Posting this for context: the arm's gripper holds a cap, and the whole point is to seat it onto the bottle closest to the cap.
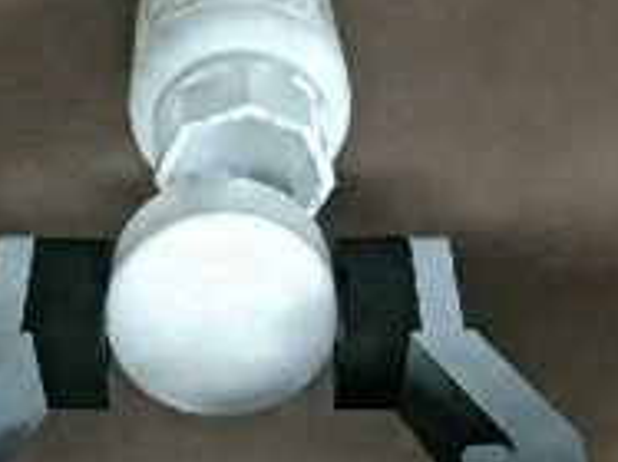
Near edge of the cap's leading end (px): (217, 175)
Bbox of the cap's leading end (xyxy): [114, 176, 329, 366]
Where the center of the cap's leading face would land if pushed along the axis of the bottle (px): (221, 248)

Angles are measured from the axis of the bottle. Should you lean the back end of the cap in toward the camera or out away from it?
away

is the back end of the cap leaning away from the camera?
no
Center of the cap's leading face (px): (221, 275)
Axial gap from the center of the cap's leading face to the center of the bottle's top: 5.9 mm
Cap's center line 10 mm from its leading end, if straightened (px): (223, 322)

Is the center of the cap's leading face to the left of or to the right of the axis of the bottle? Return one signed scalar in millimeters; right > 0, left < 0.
-3.7

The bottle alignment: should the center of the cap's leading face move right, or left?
Right
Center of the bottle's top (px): (245, 181)

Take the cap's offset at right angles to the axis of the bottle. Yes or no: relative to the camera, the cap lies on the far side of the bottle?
Yes

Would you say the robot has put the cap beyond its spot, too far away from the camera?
Yes
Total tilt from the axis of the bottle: 14°
